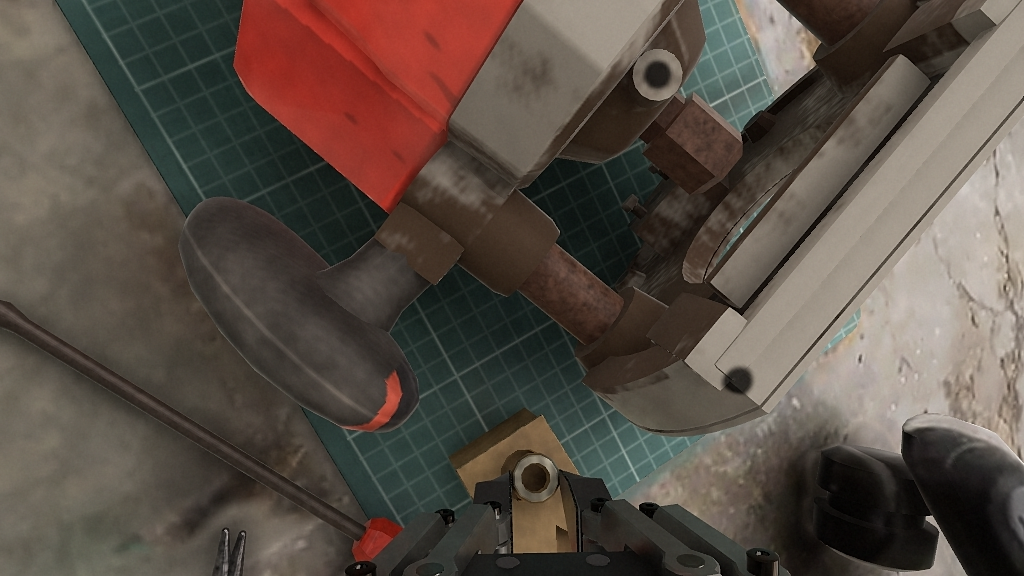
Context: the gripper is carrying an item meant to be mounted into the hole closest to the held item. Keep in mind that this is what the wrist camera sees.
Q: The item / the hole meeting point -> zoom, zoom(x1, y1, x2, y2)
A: zoom(480, 410, 610, 540)
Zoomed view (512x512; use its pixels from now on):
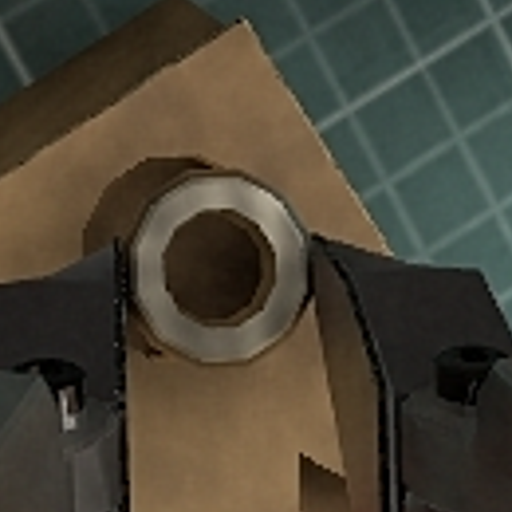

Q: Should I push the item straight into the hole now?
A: No. Tilt the item's back end 5 degrees right, pivoting on its leading end. Shift the item 3.0 mm left and 0.9 mm toward the top of the picture. Then slide it straight in.
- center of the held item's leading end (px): (213, 267)
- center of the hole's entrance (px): (179, 257)
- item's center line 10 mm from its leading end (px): (218, 268)
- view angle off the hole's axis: 7 degrees
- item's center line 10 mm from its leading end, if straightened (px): (226, 271)
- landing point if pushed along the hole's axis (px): (208, 266)
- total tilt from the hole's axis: 5 degrees
